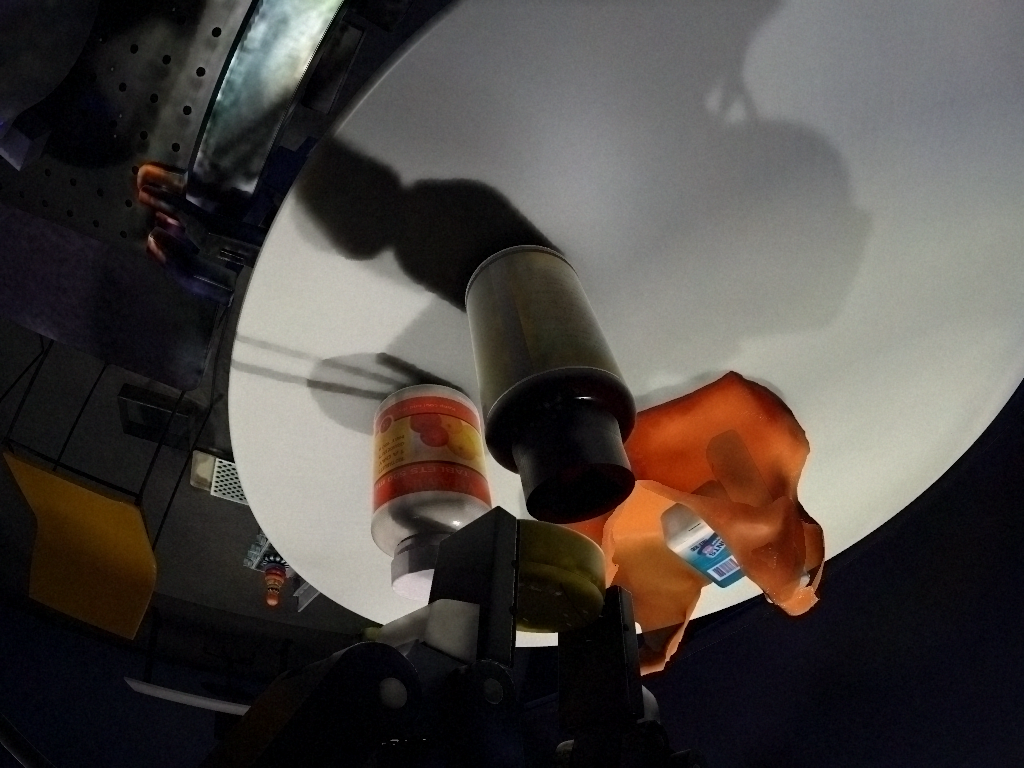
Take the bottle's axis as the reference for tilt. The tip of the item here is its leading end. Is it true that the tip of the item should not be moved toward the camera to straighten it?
No

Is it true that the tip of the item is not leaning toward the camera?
Yes

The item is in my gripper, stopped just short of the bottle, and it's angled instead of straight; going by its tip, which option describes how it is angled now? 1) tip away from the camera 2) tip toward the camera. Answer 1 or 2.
1

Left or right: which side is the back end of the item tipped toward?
Left

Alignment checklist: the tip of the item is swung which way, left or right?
right

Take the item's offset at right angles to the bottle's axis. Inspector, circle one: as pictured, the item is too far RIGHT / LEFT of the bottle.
Left

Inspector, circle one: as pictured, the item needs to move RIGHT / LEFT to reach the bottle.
Right

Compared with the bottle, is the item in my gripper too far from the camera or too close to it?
It's too close to the camera.
